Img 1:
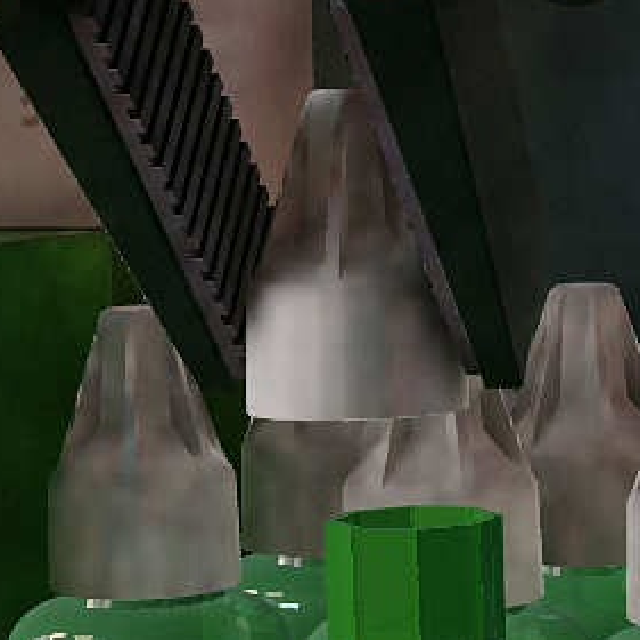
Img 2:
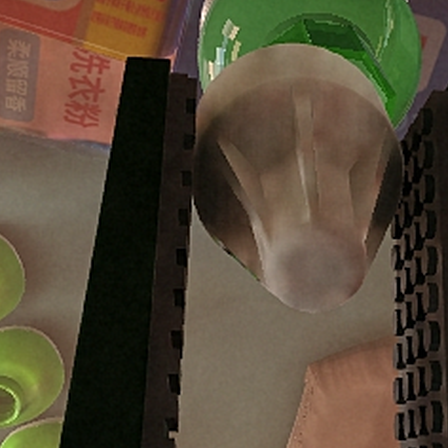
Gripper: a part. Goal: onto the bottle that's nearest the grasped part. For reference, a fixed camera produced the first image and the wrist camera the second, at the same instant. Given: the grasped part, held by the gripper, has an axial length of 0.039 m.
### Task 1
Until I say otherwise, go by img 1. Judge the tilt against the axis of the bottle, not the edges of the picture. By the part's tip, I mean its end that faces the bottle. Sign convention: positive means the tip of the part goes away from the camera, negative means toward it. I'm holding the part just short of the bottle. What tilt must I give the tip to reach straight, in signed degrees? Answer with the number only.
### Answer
2

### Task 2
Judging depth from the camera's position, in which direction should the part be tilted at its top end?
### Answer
Toward the camera's position

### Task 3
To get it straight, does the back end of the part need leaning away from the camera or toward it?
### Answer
Toward the camera

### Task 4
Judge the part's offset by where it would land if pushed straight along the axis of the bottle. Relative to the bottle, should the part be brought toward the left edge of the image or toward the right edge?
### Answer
It should be brought toward the right edge.

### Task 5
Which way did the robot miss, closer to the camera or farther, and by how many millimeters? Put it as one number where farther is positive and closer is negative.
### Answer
+2 mm
